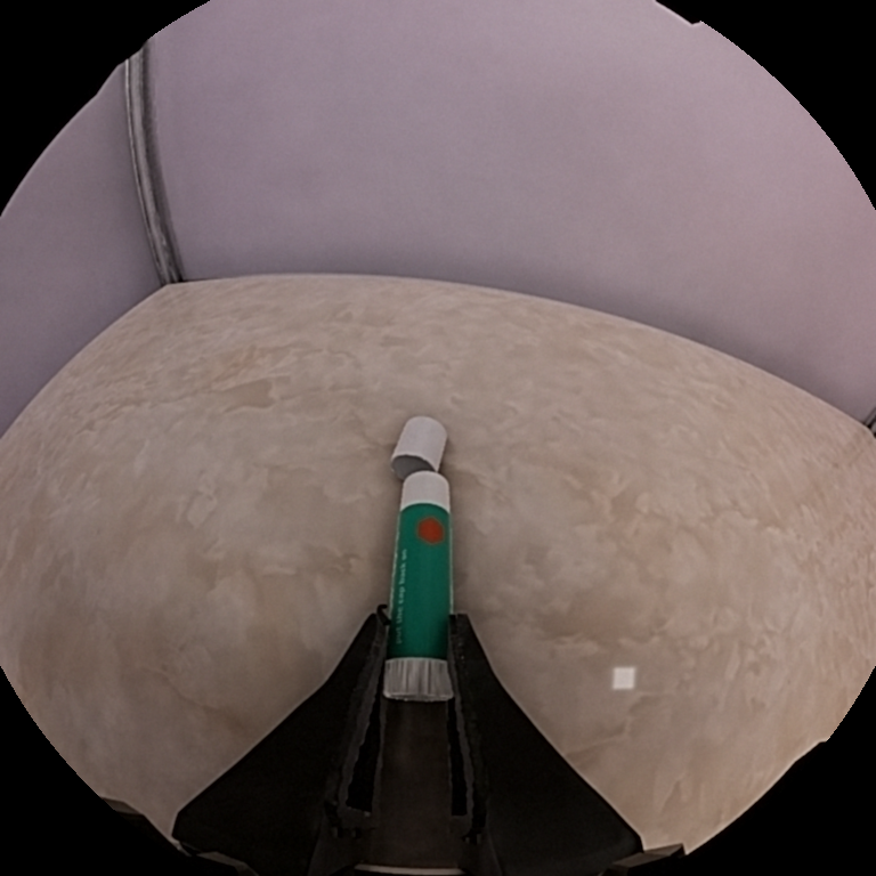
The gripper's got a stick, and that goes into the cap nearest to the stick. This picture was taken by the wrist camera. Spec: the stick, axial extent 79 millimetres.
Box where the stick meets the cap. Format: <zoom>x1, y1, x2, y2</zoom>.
<zoom>260, 370, 550, 660</zoom>
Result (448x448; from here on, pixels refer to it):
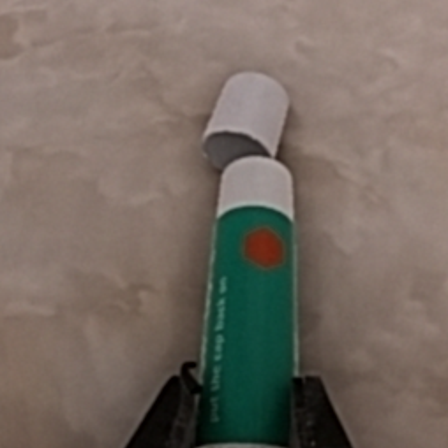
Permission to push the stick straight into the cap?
Not yet. Tilt the stick's tail end 10° left and 9° farther from the camera, pivoting on its leading end. Move the stick 7 mm left and 1 mm closer to the camera. Then slide it straight in.
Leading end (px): (256, 180)
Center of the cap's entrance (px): (236, 154)
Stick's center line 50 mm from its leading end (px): (249, 364)
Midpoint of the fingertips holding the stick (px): (248, 399)
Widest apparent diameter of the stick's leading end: 69 px
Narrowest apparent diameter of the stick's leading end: 46 px
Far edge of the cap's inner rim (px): (231, 172)
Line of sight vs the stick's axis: 48°
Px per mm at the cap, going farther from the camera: 2.2
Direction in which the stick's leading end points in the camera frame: [0.01, -0.64, 0.77]
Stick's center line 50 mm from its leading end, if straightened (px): (200, 366)
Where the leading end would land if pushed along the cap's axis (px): (261, 163)
